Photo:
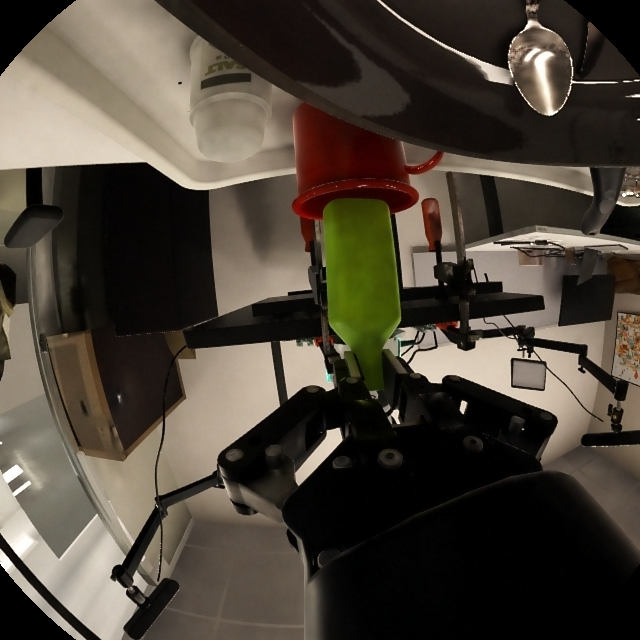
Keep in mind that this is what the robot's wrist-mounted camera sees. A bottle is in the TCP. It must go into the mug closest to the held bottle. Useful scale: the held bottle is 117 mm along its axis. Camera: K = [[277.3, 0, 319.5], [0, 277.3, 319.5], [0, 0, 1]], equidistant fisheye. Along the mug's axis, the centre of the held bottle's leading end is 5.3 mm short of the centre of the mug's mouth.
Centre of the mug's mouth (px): (355, 206)

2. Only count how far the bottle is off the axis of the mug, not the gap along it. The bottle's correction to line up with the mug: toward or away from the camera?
Away

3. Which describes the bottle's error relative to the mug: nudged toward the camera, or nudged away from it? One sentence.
It's nudged toward the camera.
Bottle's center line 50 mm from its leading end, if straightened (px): (363, 282)
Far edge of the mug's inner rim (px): (357, 218)

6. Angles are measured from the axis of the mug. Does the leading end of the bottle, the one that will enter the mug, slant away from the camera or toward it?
away

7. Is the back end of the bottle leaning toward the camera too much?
Yes
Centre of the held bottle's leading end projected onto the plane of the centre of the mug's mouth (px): (354, 202)
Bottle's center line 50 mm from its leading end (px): (362, 279)

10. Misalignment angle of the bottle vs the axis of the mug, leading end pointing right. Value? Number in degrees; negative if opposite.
1
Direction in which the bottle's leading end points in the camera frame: [-0.04, -0.99, 0.14]
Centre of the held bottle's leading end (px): (355, 209)
